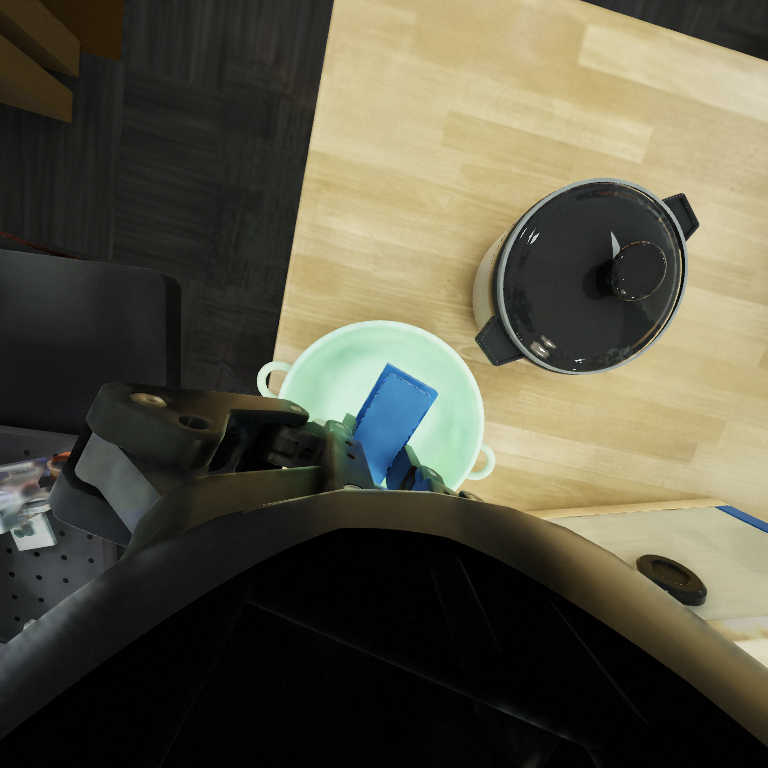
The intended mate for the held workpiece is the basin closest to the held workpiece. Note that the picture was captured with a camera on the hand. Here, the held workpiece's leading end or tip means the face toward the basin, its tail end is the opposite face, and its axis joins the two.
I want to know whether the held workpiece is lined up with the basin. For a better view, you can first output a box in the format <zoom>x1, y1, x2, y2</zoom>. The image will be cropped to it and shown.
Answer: <zoom>110, 260, 550, 700</zoom>
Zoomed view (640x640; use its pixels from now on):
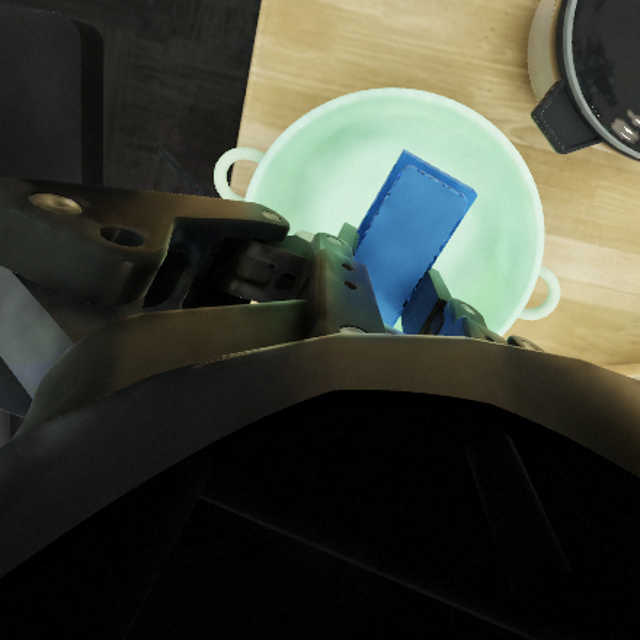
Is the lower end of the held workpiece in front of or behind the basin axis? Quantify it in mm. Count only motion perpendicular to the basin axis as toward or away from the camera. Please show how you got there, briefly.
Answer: Leading end at [379, 267], basin at [392, 244]
Gap along the axis ≈ 35.9 mm
Pushed straight in, it lands at [381, 240]
Its miss has a component of 3.5 px toward the viewer
Scale that way ≈ 1.9 px/mm
Offset = 3.5 / 1.9 = 1.8 mm
So: in front, 1.8 mm
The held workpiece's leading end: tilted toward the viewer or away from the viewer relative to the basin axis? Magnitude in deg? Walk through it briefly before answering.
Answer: Leading end at [379, 267]
10 mm back along its center line: [377, 279]
If it were straight, that would be at [378, 277]
The difference has a component of 1.4 px away from the viewer
At about 2.45 px/mm, that's 1.4 / 2.45 = 0.6 mm
Its tail end leans asin(0.6 / 10) = 3° that way, so its leading end points toward the viewer
So: toward, 3°
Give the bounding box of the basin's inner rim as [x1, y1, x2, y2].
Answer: [246, 97, 536, 374]
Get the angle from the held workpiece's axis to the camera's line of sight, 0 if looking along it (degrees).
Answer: 26°
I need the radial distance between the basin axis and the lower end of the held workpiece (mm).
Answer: 6.1 mm
